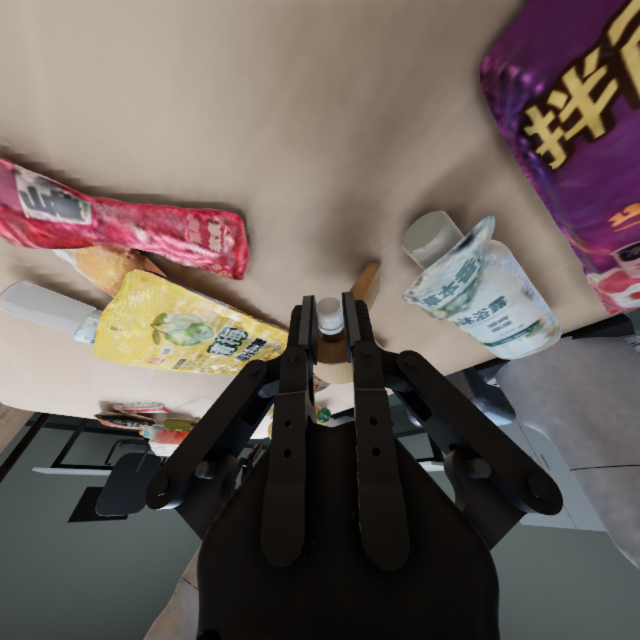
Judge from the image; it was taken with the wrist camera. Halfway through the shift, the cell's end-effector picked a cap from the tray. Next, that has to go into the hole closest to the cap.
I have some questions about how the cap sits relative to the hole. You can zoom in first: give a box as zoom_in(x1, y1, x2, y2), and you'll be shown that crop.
zoom_in(270, 290, 370, 390)
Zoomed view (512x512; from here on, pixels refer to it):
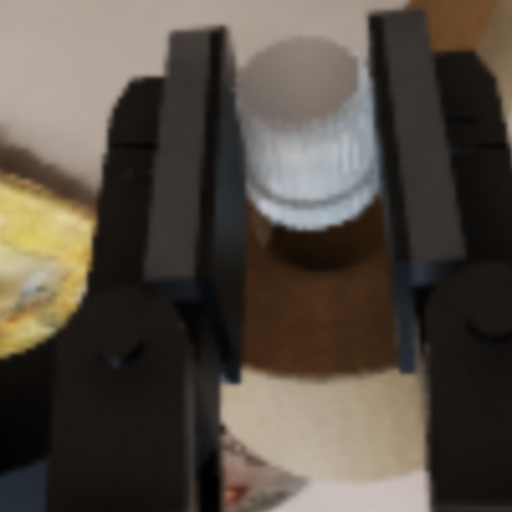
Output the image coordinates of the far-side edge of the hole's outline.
[314, 149]
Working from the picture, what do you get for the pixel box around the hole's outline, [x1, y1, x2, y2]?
[253, 147, 404, 272]
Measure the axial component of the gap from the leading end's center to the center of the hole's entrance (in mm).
15.3 mm
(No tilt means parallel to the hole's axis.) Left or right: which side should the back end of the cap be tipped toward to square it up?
Left
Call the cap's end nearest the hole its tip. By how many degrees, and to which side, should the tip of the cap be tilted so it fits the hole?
4° to the right
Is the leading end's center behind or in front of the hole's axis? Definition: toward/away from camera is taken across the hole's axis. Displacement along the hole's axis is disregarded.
in front
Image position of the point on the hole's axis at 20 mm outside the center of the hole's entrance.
[307, 116]
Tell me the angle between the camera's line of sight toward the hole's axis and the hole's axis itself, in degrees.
37°
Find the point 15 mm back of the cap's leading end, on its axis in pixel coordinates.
[304, 95]
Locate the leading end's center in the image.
[314, 176]
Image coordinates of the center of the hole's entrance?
[327, 206]
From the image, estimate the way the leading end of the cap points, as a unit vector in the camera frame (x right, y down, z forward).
[0.12, 0.66, 0.74]
